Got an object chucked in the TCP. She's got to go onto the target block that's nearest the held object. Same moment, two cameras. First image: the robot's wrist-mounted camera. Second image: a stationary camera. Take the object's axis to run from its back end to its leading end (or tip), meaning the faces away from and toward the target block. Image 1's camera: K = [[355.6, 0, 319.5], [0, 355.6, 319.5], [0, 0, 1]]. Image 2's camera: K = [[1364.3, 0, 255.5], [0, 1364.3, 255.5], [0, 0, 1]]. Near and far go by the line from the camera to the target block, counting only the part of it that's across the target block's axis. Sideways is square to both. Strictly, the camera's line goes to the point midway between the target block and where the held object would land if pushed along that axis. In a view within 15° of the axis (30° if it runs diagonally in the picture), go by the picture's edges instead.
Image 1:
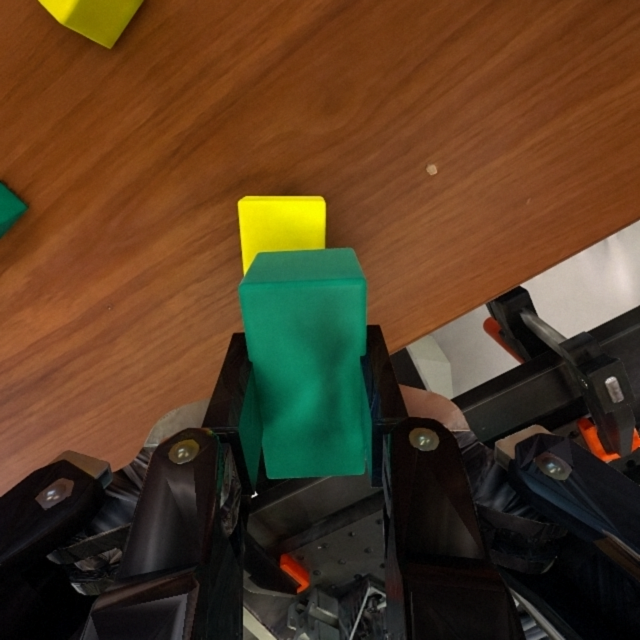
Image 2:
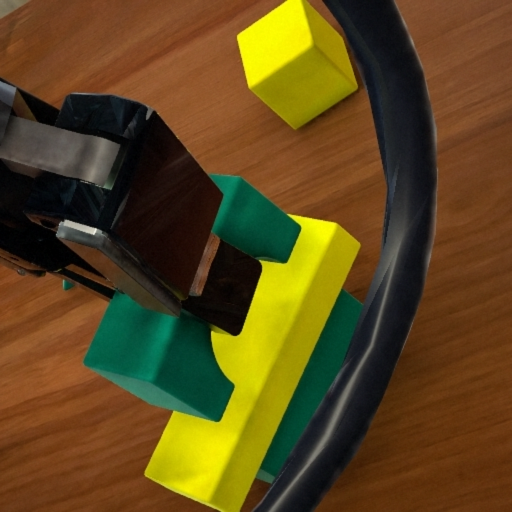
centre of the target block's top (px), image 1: (285, 323)
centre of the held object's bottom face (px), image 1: (310, 339)
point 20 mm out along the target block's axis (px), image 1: (282, 349)
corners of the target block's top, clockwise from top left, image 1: (235, 199), (326, 200), (323, 416), (255, 416)
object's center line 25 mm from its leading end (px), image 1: (310, 383)
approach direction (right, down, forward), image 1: [-0.02, -0.43, 0.90]
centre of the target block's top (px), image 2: (239, 348)
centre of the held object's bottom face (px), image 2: (227, 316)
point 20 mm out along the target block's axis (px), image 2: (197, 320)
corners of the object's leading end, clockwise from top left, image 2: (232, 218), (304, 226), (221, 424), (150, 405)
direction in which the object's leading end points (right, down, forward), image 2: [0.59, 0.45, 0.67]
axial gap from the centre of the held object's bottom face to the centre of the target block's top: 19.0 mm
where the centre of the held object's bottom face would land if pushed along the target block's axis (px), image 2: (266, 344)
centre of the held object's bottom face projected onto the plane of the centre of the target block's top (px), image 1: (310, 315)
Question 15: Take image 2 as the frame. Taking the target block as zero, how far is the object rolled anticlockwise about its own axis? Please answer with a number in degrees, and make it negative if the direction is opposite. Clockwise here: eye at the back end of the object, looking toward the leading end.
3.1
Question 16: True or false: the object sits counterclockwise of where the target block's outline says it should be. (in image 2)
True.
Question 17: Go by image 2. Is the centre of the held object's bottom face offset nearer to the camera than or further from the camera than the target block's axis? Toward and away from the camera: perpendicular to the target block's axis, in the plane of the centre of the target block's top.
nearer
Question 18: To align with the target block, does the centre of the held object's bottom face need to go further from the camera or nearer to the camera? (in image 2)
further
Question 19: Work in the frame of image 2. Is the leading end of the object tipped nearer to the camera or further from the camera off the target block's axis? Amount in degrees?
nearer, 0.2 degrees
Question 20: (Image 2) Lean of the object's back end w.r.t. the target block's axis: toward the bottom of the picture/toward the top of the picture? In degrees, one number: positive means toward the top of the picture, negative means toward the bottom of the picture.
0.0
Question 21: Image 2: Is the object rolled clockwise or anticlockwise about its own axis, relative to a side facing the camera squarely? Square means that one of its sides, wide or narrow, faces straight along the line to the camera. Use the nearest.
anticlockwise
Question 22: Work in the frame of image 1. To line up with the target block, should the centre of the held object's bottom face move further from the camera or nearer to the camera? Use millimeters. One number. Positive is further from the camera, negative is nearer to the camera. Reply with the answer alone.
4.4
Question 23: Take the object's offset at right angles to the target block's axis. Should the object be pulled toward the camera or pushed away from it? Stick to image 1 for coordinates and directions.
pushed
